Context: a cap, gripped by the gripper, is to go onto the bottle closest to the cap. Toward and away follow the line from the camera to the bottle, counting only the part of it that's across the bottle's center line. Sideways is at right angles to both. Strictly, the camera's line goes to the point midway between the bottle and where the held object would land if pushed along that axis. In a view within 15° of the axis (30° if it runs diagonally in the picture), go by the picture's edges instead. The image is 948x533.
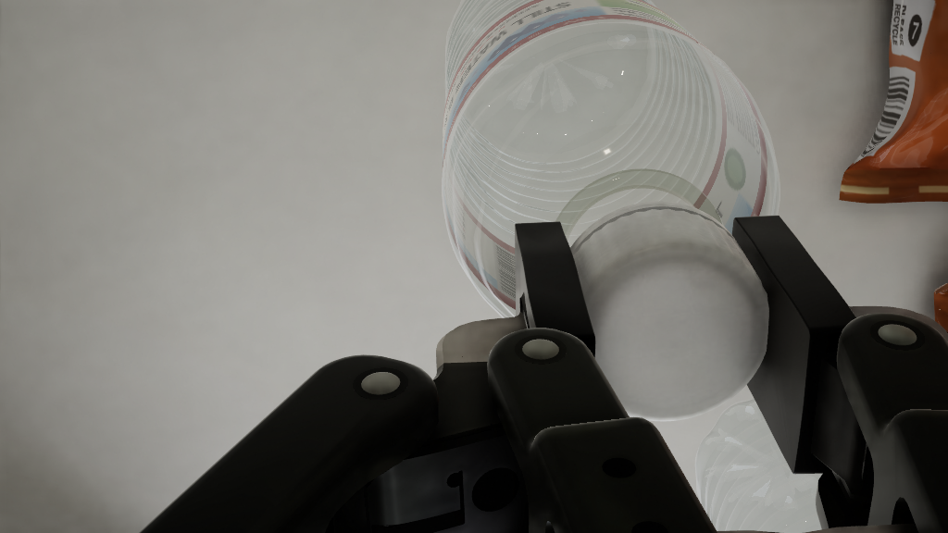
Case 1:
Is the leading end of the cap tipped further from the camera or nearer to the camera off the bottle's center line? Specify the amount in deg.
1° nearer

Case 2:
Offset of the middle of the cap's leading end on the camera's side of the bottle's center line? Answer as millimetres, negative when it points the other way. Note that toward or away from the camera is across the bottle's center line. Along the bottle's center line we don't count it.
1.9

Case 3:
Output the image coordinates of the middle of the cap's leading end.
(651, 291)

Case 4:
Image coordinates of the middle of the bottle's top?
(637, 258)

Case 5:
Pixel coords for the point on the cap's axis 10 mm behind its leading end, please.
(664, 320)

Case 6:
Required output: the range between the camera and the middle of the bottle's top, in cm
18.6 cm

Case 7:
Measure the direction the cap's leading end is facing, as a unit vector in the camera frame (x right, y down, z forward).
[-0.03, -0.38, 0.92]

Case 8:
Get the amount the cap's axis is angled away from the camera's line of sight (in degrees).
26

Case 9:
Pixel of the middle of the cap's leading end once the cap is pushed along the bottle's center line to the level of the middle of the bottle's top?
(633, 248)

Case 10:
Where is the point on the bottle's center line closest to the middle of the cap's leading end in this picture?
(657, 302)

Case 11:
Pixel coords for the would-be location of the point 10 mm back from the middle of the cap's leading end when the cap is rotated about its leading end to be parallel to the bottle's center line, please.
(664, 319)
